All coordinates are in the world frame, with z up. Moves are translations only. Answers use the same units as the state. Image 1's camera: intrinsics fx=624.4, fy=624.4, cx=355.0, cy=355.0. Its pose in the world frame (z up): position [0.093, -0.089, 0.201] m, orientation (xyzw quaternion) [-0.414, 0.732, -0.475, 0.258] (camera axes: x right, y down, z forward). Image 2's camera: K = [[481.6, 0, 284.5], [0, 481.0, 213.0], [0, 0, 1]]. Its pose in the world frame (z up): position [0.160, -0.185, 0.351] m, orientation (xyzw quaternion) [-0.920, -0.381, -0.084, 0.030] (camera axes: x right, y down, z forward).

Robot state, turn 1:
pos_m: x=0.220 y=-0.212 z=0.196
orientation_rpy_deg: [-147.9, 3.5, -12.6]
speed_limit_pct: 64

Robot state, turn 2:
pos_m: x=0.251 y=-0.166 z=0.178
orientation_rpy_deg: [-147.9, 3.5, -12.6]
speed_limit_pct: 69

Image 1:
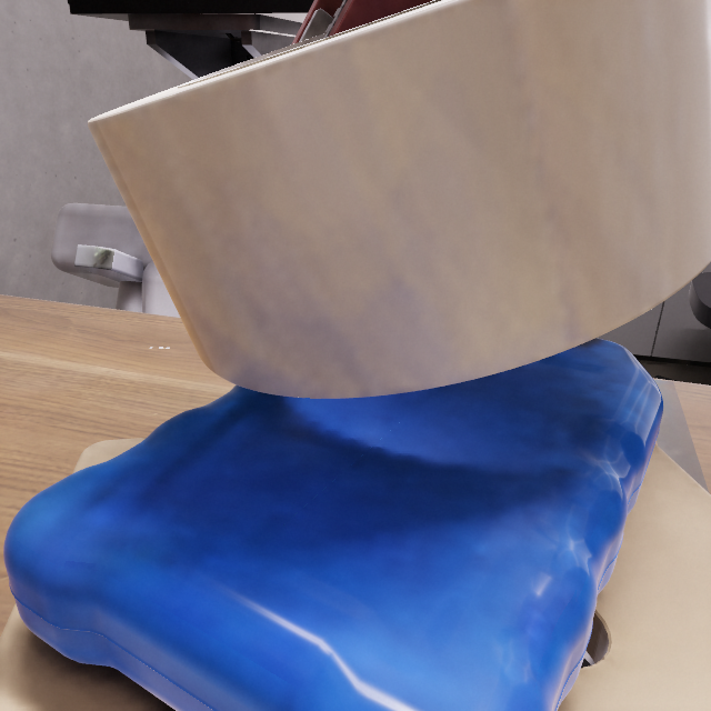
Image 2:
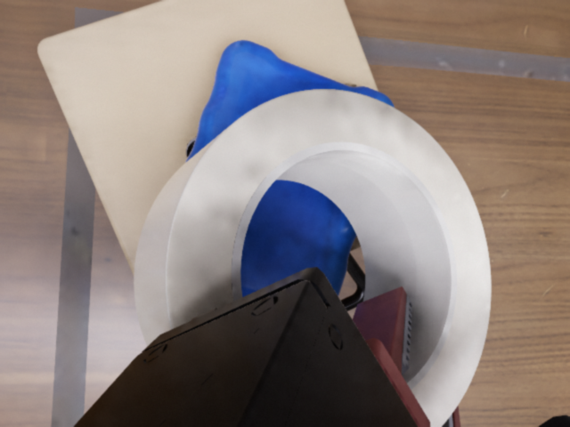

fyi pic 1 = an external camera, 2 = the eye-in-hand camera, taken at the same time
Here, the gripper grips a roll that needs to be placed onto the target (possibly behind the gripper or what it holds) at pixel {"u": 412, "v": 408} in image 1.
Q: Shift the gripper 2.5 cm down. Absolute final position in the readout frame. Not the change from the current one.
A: x=0.251 y=-0.166 z=0.153

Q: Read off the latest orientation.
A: [-147.9, 3.5, -12.6]

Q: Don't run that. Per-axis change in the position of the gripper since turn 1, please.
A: x=0.031 y=0.046 z=-0.018

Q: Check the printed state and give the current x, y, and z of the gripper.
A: x=0.251 y=-0.166 z=0.178

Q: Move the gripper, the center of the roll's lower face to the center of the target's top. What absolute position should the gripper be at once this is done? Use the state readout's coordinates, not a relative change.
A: x=0.231 y=-0.145 z=0.151
